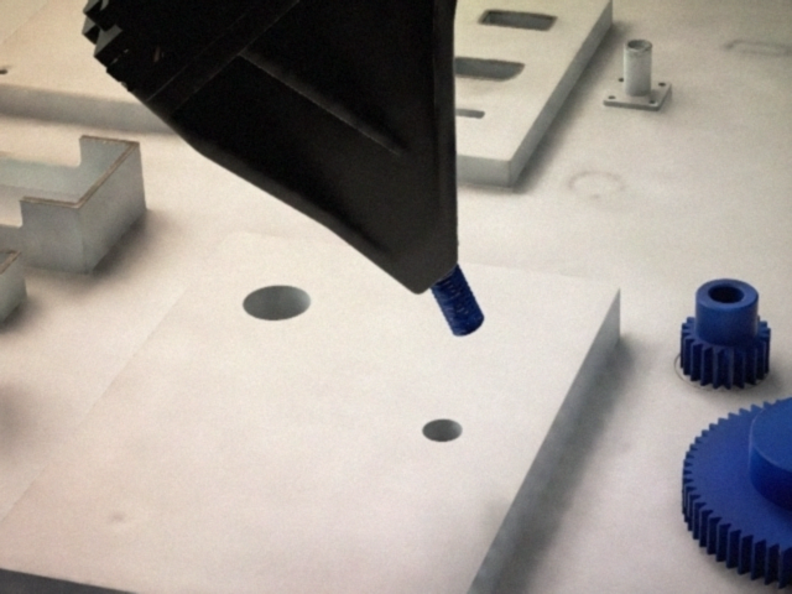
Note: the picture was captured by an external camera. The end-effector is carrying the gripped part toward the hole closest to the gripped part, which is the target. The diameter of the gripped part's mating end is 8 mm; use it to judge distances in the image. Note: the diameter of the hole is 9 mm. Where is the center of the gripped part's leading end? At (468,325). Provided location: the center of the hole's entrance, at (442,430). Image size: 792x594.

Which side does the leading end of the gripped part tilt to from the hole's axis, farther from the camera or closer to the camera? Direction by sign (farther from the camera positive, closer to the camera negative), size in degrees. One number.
0

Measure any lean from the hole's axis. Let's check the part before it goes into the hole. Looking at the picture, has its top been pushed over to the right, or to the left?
Left

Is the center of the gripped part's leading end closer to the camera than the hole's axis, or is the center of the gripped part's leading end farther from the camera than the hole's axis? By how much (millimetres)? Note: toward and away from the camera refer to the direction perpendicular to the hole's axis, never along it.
1 mm closer

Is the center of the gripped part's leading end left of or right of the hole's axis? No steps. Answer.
Right

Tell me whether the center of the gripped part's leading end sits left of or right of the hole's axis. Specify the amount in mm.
7 mm right

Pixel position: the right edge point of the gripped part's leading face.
(485,319)

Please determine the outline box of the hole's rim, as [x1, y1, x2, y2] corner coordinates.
[422, 419, 462, 441]

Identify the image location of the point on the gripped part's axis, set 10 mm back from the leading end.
(451,290)

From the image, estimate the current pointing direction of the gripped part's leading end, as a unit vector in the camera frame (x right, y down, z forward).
[0.40, 0.78, 0.48]

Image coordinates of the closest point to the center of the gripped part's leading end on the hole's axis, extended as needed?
(439,324)

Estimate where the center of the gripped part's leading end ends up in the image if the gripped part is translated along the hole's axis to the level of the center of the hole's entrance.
(471,430)
